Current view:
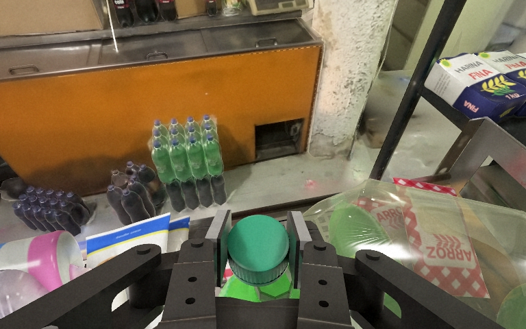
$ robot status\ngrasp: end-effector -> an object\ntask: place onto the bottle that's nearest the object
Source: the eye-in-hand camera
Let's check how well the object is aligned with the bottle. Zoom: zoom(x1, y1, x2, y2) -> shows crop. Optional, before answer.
zoom(200, 199, 330, 329)
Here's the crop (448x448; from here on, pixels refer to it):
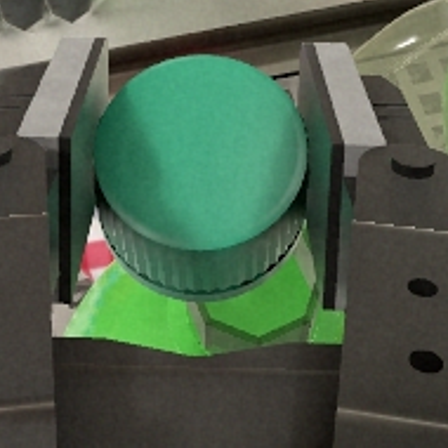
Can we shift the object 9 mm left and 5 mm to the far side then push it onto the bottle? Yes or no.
No. That move goes the wrong way. Move the object 9 mm right and 5 mm to the far side. Then guide it straight on.
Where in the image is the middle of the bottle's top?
(255, 269)
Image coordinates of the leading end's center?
(202, 196)
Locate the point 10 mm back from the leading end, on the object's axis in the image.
(201, 164)
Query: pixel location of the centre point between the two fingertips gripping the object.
(203, 116)
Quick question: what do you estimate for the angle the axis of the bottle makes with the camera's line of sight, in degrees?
23
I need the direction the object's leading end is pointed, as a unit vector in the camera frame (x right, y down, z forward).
[0.01, 0.68, 0.73]
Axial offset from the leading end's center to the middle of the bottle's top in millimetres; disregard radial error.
37 mm
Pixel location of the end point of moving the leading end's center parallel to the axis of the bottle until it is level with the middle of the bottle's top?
(204, 295)
